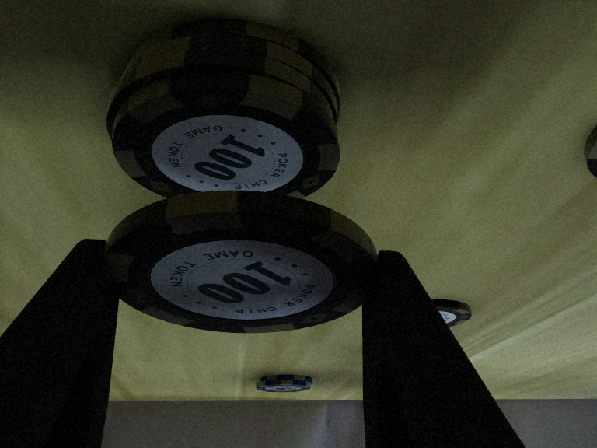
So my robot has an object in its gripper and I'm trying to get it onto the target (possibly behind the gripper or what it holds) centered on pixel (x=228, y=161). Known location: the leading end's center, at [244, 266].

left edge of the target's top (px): [112, 154]
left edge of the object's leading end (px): [107, 260]
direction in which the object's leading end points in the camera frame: [-0.01, -0.85, 0.53]
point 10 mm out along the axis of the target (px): [226, 210]
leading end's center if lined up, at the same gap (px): [222, 279]
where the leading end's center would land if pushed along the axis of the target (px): [247, 141]
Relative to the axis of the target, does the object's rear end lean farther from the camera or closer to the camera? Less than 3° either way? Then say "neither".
closer
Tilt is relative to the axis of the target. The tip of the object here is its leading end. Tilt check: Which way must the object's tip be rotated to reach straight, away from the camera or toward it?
The tip must be rotated 7° toward the camera.
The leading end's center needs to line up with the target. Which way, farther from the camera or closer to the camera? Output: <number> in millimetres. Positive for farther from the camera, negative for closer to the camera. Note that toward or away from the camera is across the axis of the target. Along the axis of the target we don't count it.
6.5
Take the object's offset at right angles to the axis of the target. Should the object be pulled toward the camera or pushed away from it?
pushed
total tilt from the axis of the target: 7°
